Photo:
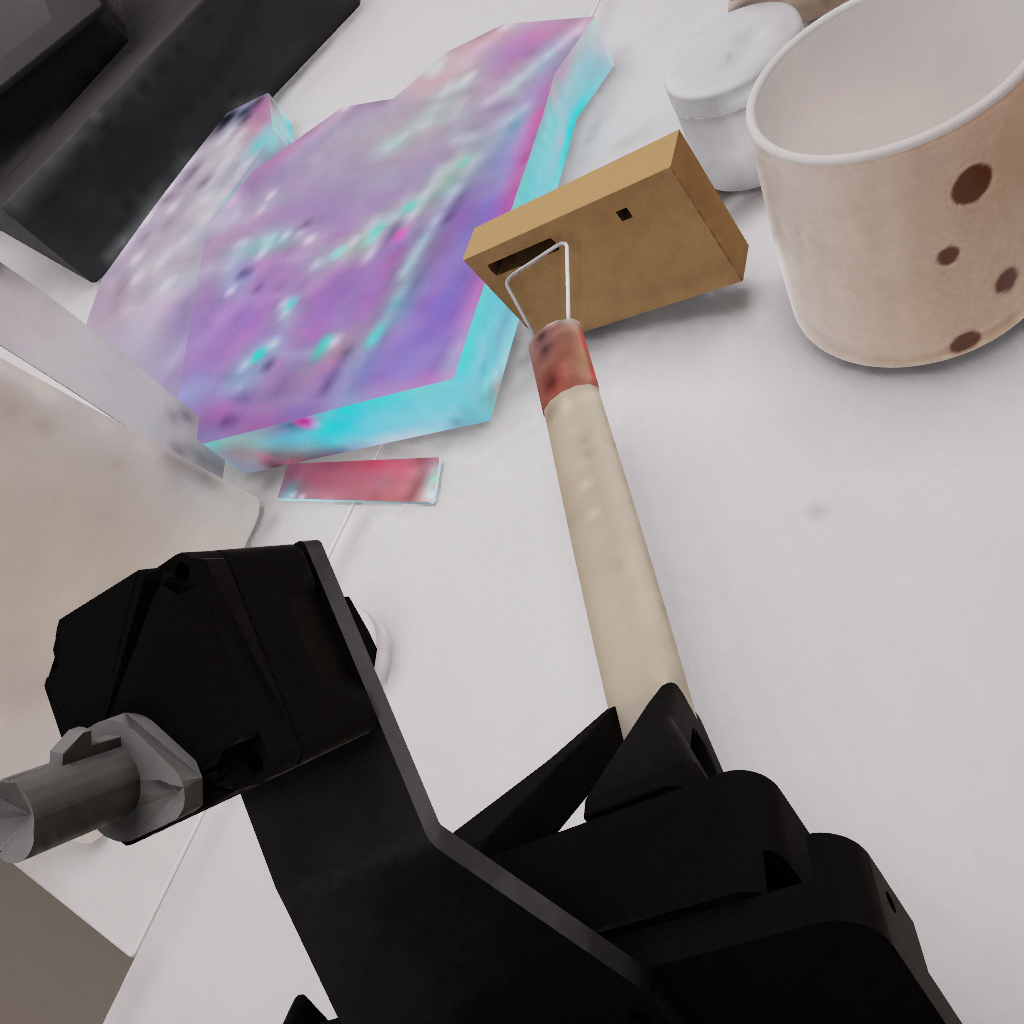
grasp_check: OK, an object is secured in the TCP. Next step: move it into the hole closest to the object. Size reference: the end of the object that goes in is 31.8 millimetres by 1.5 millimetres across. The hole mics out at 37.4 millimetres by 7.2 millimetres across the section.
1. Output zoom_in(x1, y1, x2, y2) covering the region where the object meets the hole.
zoom_in(350, 210, 620, 480)
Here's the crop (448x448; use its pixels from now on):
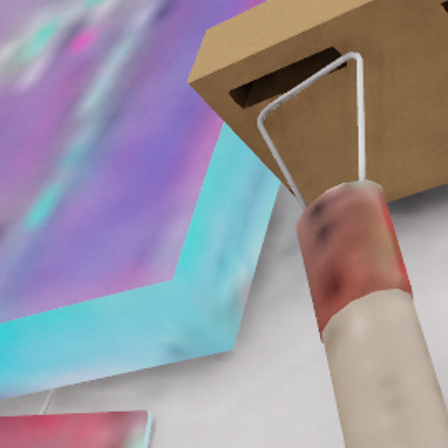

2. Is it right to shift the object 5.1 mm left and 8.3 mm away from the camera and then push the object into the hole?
No. Tilt the object's tail end 18° left and 17° away from the camera, pivoting on its leading end. Twist it 4° counterclockwise, as seen from its tail end. Then make that move, and push it straight in.

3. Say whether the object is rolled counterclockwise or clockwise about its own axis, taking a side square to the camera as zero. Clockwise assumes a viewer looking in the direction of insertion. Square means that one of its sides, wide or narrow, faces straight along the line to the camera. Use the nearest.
Counterclockwise
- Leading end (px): (306, 81)
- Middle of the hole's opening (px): (286, 79)
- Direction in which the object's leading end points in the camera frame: [-0.13, -0.77, 0.62]
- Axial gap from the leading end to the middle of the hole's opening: 6.2 mm
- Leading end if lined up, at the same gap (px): (280, 96)
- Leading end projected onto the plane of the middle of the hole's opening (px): (311, 63)
